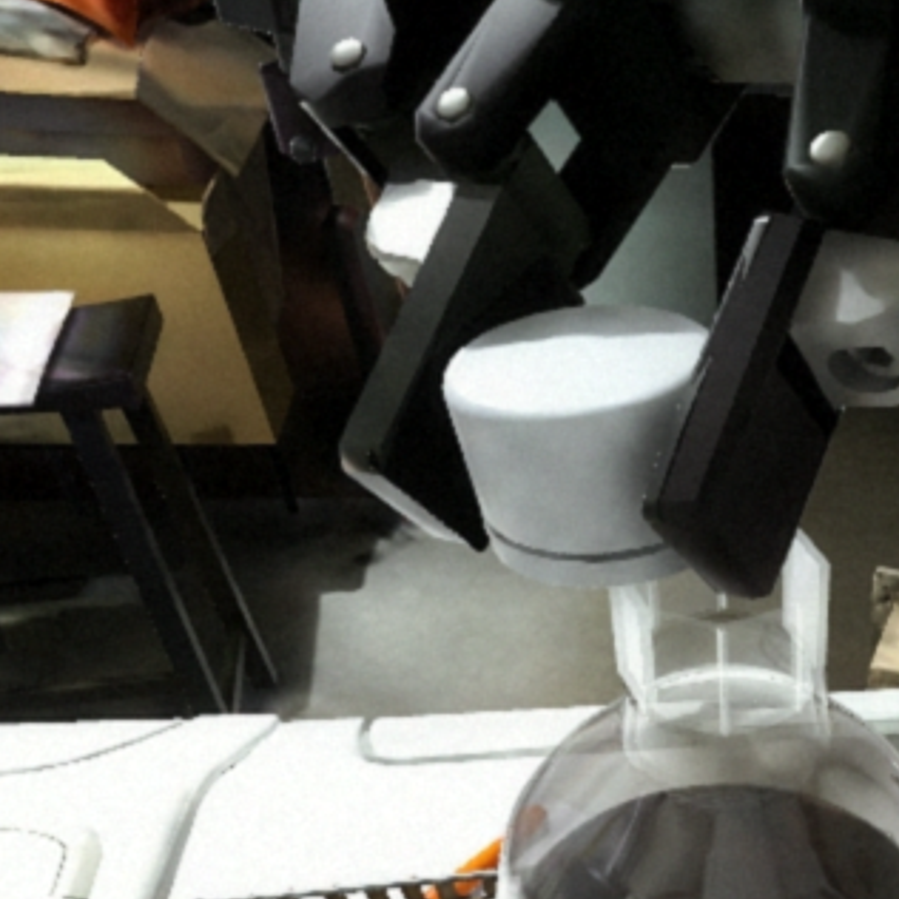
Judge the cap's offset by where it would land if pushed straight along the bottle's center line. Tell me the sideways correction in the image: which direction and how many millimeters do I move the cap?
Right, 10.8 mm

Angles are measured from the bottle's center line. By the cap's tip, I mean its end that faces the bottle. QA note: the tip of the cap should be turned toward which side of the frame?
Left

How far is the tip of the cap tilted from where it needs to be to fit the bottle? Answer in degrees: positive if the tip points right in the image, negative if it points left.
+6.2°

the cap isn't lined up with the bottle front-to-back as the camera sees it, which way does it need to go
forward, toward the camera

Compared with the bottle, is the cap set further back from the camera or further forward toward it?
Further back

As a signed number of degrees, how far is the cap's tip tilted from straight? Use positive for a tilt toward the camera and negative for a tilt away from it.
+3.1°
